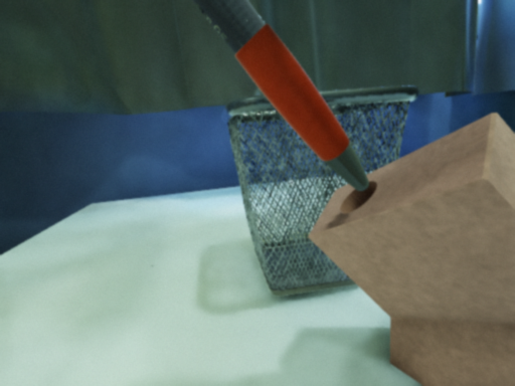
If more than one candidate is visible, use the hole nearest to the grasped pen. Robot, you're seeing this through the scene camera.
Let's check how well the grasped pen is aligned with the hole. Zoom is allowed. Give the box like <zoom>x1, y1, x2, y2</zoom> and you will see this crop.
<zoom>270, 50, 440, 220</zoom>
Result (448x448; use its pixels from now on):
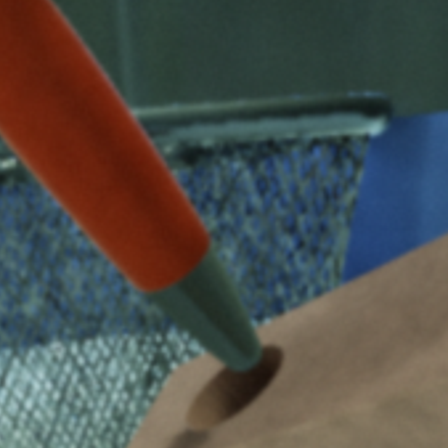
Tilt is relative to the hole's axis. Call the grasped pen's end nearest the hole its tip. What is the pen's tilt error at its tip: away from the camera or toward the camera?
The tip is off by 15° away from the camera.
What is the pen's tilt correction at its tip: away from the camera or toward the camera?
The tip needs 15° toward the camera.
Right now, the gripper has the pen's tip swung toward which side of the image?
Left
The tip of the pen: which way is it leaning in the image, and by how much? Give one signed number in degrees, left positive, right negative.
5°
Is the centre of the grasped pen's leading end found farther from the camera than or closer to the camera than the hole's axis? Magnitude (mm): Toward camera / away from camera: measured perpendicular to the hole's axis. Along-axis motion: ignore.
closer, 1 mm
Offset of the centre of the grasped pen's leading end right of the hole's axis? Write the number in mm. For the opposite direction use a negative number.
4
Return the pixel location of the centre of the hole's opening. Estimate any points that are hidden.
[232, 387]
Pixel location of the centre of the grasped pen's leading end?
[247, 360]
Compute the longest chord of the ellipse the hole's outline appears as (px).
122 px
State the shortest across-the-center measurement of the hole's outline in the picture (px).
44 px
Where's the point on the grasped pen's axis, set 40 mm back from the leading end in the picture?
[49, 101]
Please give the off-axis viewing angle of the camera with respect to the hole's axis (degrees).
69°
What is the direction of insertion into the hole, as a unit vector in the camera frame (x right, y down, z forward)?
[0.71, 0.69, 0.11]
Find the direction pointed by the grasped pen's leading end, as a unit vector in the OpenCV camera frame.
[0.65, 0.65, 0.38]
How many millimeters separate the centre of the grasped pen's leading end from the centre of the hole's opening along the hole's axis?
2 mm
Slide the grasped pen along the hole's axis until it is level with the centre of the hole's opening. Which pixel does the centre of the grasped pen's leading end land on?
[258, 370]
